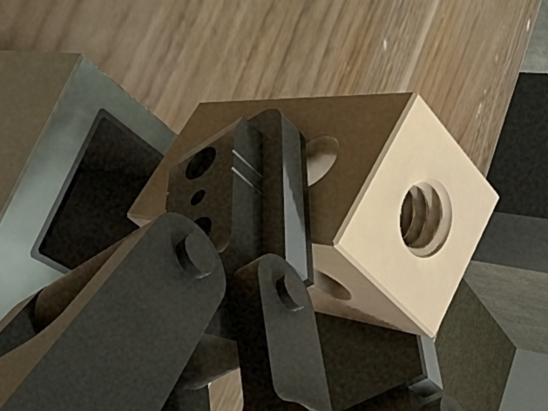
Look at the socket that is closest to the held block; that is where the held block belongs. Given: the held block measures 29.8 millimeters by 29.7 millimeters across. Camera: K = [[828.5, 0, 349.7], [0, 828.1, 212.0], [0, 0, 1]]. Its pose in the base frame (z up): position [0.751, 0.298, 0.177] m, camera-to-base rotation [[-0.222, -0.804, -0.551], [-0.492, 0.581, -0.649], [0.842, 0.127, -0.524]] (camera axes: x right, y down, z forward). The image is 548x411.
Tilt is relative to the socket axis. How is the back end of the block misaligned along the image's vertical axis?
Tilted up

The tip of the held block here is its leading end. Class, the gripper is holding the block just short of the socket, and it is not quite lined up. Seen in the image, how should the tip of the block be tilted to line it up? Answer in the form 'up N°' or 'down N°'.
up 2°

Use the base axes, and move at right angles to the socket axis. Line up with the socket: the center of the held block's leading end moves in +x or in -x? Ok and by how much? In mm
+x, 3.6 mm

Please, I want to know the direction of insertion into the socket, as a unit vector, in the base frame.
[0.00, 0.00, -1.00]

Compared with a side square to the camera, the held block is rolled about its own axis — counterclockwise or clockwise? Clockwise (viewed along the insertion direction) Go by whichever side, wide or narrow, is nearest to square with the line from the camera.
Clockwise

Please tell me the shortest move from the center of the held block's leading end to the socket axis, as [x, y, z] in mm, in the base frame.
[3.6, 14.1, 0.0]

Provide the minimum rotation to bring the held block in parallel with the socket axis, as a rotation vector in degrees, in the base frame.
[9, -11, 0]

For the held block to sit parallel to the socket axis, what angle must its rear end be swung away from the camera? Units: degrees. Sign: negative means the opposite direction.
+14

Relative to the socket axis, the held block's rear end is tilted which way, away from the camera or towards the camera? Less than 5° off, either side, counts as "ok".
Towards

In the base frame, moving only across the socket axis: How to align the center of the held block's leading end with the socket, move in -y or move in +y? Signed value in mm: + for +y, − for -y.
+14.1

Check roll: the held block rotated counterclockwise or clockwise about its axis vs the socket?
Clockwise

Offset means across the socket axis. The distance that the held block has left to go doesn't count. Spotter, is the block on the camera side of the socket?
No

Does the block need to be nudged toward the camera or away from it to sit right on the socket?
Toward it

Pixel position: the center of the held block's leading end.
(210, 197)

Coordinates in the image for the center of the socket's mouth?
(120, 214)

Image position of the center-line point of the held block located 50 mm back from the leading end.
(376, 213)

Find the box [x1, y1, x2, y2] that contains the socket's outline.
[36, 115, 190, 305]

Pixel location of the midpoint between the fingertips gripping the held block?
(307, 224)

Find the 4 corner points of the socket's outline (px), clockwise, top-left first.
(102, 115), (190, 183), (137, 305), (36, 251)

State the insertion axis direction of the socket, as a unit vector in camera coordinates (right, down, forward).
[-0.84, -0.13, 0.52]

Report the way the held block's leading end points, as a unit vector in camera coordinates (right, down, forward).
[-0.70, -0.07, 0.71]

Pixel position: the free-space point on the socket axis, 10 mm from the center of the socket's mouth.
(154, 220)

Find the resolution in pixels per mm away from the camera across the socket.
3.6

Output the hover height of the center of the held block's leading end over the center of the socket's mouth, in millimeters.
12.5 mm

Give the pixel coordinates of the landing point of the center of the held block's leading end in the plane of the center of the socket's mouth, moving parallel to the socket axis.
(168, 191)
